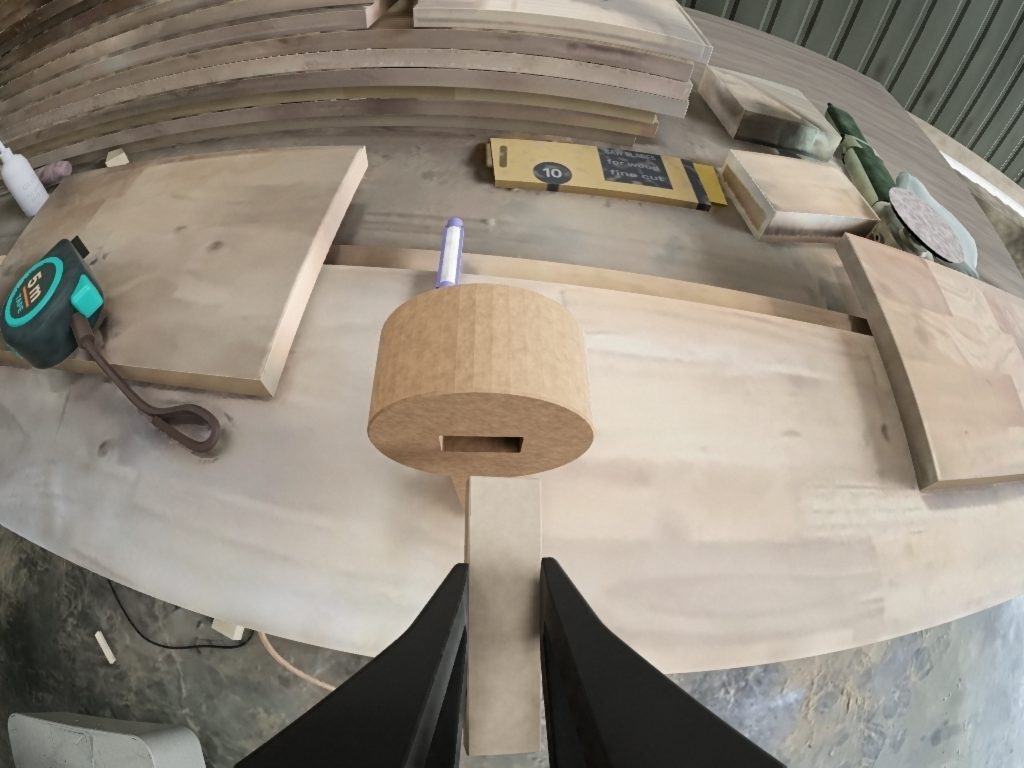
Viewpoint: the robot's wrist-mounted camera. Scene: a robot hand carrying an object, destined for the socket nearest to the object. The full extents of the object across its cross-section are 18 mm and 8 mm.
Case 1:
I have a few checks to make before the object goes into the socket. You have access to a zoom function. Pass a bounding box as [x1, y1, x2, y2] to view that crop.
[270, 368, 670, 768]
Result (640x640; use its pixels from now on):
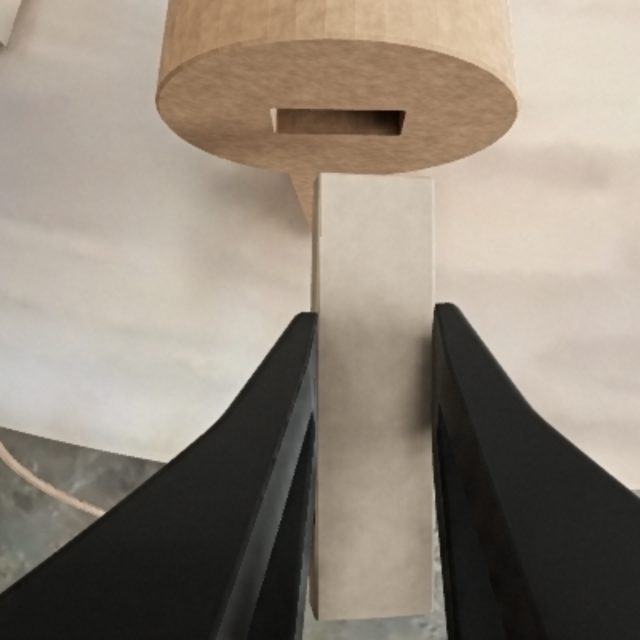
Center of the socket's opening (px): [337, 122]
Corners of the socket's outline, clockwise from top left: [269, 108], [406, 110], [400, 135], [274, 133]
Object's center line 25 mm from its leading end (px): [371, 337]
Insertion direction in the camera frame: [-0.01, -0.88, 0.48]
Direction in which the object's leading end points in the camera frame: [0.00, -0.93, 0.37]
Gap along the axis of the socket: 8.8 mm
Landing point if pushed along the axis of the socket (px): [372, 127]
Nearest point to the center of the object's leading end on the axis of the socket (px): [337, 174]
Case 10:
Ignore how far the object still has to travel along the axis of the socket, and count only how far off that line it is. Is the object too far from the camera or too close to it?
Too far from the camera, by 1.9 mm.
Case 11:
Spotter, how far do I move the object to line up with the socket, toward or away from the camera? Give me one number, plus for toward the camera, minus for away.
+1.9 mm
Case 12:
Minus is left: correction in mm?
-5.5 mm
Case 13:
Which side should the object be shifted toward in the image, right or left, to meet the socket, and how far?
Left, 5.5 mm
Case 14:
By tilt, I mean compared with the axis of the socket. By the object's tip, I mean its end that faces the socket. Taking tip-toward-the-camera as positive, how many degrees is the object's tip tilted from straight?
7 degrees
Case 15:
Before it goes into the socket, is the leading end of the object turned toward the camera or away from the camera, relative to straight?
toward
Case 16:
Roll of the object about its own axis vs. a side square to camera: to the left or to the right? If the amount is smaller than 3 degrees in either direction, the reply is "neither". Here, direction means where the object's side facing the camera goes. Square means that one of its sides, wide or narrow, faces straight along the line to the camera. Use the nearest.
Right
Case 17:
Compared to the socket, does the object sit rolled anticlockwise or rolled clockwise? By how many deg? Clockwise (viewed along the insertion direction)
8 degrees clockwise
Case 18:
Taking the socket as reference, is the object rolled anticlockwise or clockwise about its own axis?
Clockwise
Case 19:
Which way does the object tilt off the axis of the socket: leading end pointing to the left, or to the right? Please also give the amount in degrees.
1 degree right
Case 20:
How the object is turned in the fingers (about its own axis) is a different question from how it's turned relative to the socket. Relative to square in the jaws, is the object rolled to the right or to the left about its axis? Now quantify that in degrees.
11 degrees right
